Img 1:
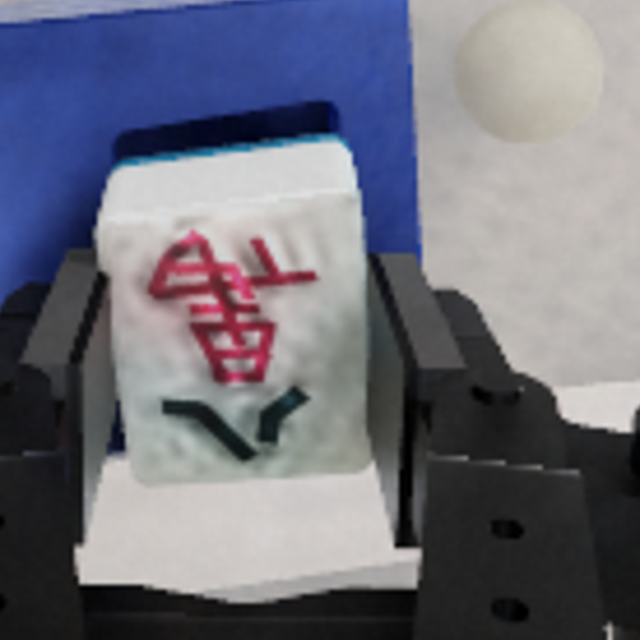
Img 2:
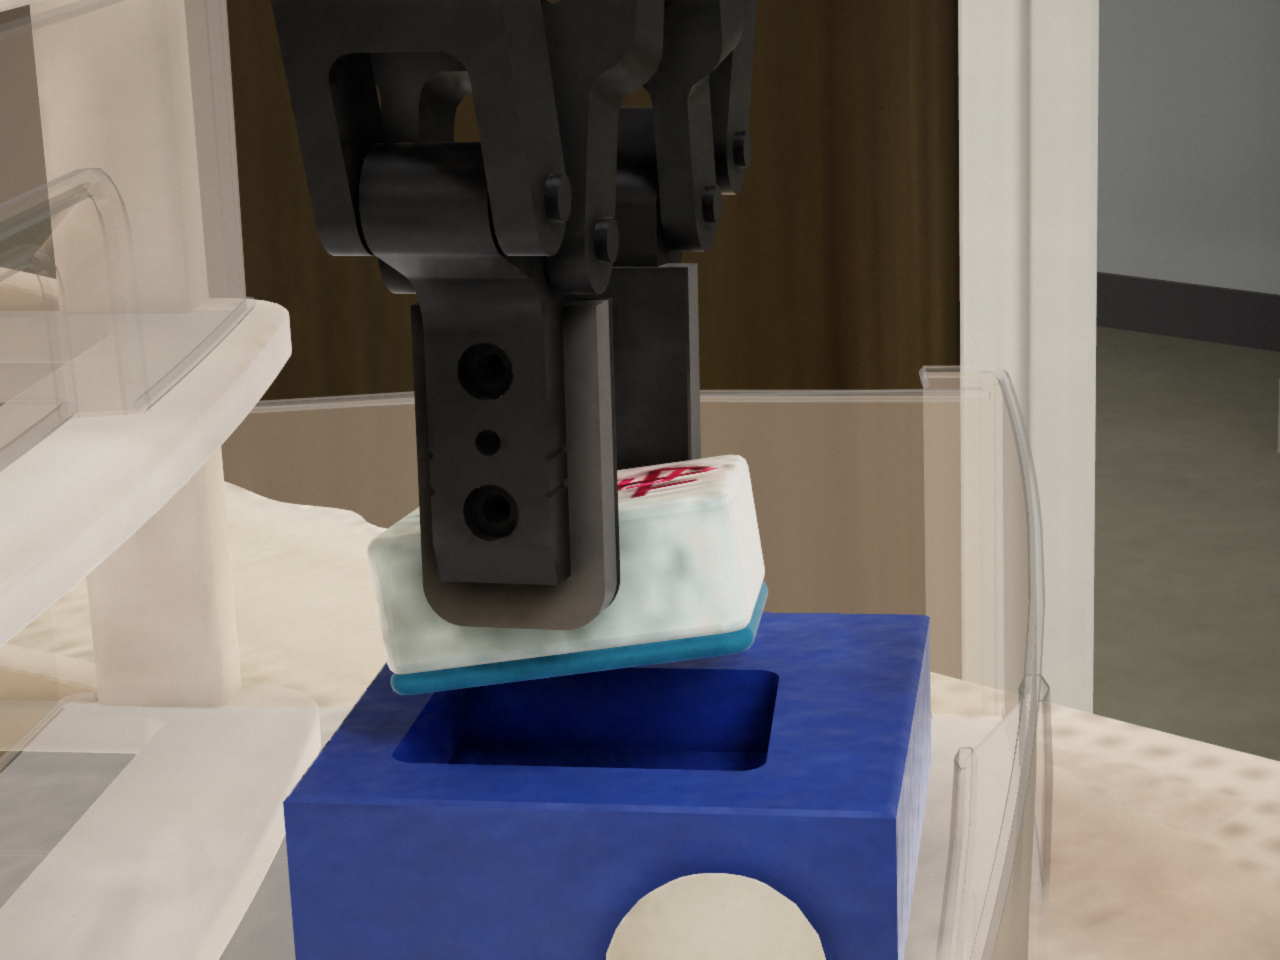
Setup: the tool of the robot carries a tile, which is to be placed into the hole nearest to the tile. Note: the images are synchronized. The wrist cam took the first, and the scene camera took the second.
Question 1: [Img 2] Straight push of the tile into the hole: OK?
Not yet. Swing the tile's tail end 6.9 degrees right and 7.9 degrees toward the camera, pivoting on its leading end. Move the tile 0.5 mm toward the camera. Then slide it straight in.
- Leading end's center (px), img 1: (240, 275)
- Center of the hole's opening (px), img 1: (237, 251)
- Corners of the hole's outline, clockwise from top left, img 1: (107, 123), (339, 99), (357, 371), (140, 398)
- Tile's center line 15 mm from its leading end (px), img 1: (240, 333)
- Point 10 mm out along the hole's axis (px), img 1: (244, 276)
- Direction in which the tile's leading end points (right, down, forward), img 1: [0.00, -0.37, 0.93]
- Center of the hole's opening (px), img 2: (598, 714)
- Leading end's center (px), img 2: (593, 645)
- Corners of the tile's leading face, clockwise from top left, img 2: (387, 700), (452, 637), (782, 594), (751, 654)
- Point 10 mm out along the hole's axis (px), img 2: (594, 638)
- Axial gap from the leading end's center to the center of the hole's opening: 9.0 mm
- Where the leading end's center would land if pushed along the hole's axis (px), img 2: (596, 713)
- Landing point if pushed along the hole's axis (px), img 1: (234, 254)
